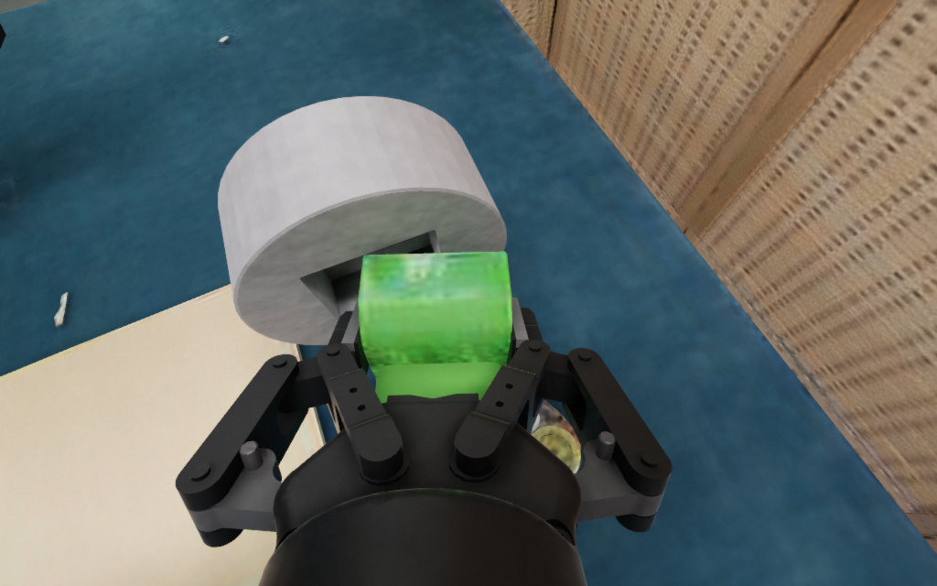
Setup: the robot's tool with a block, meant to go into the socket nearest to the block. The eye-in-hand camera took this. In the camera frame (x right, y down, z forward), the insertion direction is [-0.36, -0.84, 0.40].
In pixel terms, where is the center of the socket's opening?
x=384, y=283
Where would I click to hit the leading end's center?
x=438, y=290
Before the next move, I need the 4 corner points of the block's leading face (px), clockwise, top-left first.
x=362, y=253, x=506, y=250, x=497, y=319, x=383, y=322
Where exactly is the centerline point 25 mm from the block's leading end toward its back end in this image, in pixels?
x=438, y=335
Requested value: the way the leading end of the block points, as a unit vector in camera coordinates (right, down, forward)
[-0.04, -0.84, 0.55]
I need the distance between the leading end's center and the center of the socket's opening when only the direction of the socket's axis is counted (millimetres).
15.6
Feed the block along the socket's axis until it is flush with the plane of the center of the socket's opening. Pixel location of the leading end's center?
x=428, y=264
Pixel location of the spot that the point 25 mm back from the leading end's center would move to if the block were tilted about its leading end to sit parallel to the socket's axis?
x=456, y=335
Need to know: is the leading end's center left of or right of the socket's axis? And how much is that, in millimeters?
24.0 mm right
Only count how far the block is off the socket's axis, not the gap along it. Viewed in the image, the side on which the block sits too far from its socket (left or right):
Right
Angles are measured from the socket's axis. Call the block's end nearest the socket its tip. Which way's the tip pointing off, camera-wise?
Away from the camera.
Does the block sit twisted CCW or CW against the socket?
It sits twisted 6° CW.
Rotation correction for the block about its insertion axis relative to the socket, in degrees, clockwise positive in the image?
-6
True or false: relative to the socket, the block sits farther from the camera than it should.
False
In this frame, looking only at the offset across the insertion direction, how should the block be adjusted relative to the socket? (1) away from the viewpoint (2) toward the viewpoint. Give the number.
1
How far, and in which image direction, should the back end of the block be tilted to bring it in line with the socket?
18° to the right
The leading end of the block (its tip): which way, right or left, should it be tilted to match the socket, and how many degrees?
Left, 18°
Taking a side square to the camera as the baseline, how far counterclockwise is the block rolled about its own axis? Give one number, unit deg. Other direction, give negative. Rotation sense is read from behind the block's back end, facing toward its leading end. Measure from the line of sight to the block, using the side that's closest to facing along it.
3
